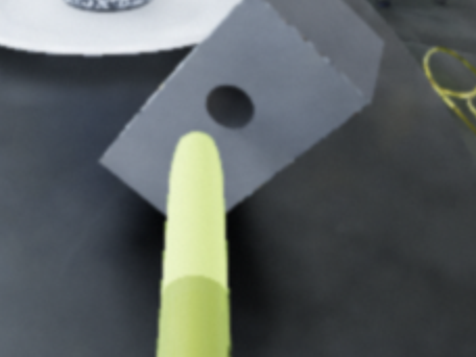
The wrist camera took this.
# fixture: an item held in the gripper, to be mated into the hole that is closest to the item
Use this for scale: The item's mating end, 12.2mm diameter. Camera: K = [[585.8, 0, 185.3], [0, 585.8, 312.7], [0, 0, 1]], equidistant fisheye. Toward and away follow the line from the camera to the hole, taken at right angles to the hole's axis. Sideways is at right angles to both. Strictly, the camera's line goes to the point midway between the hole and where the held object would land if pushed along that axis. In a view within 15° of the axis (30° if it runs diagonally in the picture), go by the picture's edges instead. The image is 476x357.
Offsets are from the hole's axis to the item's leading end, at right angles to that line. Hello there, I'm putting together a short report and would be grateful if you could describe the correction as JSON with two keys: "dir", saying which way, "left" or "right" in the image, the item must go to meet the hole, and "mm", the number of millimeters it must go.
{"dir": "right", "mm": 2}
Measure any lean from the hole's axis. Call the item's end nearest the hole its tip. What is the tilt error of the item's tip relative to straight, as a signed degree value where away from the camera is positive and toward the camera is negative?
+9°
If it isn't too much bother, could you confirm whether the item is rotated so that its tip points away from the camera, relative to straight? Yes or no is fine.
Yes
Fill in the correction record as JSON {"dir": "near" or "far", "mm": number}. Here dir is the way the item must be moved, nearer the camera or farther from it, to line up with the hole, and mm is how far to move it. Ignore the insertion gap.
{"dir": "far", "mm": 4}
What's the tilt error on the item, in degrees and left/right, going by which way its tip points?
17° left
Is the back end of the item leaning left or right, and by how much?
Right, 17°
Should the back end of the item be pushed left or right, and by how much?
Left, 17°
